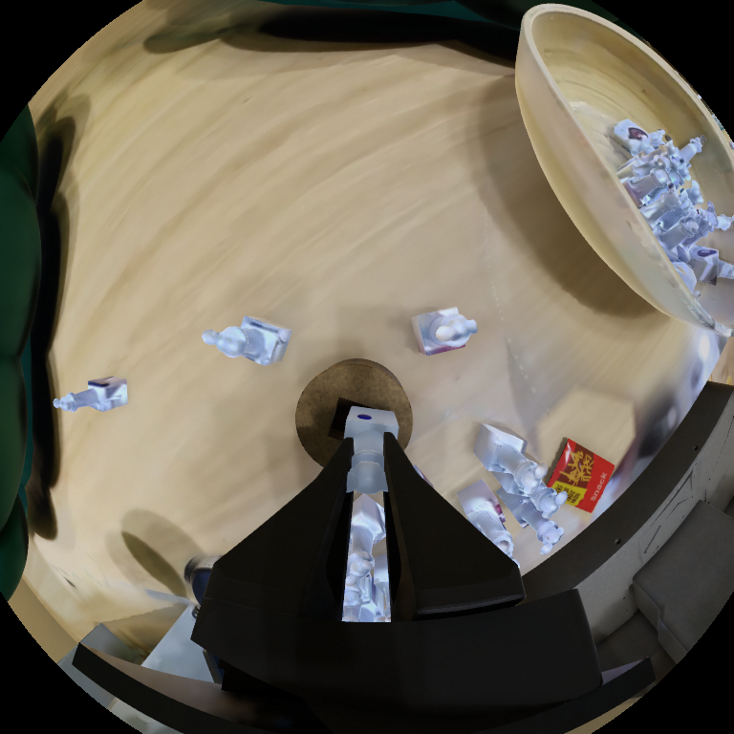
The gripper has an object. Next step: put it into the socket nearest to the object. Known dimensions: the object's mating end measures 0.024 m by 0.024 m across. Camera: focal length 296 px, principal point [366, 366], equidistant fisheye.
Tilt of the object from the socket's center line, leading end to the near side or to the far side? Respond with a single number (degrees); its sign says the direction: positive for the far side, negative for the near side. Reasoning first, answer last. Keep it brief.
Leading end at [369, 429]
50 mm back along its center line: [368, 460]
If it were straight, that would be at [367, 467]
The difference has a component of 6.2 px to the near side
At about 2.23 px/mm, that's 6.2 / 2.23 = 2.8 mm
Its back end leans asin(2.8 / 50) = 3° that way, so its leading end points to the far side
Answer: 3

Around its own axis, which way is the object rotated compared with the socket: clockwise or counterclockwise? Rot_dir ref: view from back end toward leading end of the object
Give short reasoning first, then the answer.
Across its leading end, its midline runs from [348, 426] to [390, 432]
Matched to the socket, that would run from [349, 422] to [390, 435]
So it's rolled about 10° counterclockwise
Answer: Counterclockwise

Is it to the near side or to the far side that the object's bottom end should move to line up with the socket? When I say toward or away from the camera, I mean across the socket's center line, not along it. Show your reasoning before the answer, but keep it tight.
Leading end at [369, 429], socket at [353, 423]
Gap along the axis ≈ 1.8 mm
Pushed straight in, it lands at [369, 428]
Its miss has a component of 1.8 px to the far side
Scale that way ≈ 1.67 px/mm
Offset = 1.8 / 1.67 = 1.1 mm
Answer: Near side

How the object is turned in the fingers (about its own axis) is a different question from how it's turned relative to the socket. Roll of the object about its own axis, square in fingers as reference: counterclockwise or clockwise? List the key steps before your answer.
Across its leading end, its midline runs from [348, 426] to [390, 432]
Square in the fingers, that would run from [348, 429] to [391, 429]
So it's rolled about 8° clockwise
Answer: Clockwise

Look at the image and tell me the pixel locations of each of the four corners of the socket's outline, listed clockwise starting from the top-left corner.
[339, 396], [381, 410], [367, 449], [326, 435]

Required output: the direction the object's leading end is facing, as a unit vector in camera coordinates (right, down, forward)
[0.02, -0.05, 1.00]

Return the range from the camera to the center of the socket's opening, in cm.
16.9 cm
